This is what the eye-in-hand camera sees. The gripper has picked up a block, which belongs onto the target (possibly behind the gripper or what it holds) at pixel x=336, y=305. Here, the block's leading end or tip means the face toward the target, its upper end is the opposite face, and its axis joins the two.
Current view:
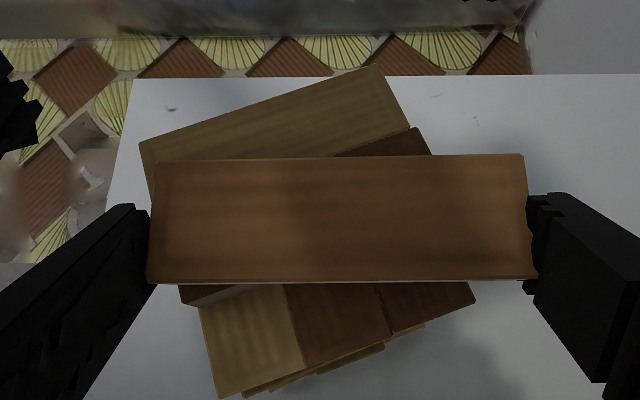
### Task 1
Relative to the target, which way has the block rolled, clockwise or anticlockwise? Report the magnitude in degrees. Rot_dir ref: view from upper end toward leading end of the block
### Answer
19° clockwise
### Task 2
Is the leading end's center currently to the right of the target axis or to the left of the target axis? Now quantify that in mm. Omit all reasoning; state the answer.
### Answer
0.5 mm right
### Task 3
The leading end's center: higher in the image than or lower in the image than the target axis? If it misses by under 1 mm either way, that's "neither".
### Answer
Higher
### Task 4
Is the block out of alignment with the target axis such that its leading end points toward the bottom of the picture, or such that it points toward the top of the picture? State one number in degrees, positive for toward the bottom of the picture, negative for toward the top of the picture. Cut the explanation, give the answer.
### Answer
-7
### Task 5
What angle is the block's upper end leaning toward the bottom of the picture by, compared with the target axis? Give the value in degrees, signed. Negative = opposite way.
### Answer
7
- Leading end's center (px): [337, 228]
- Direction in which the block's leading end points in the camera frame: [0.03, 0.23, 0.97]
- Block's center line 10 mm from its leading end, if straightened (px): [337, 213]
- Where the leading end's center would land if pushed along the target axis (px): [337, 251]
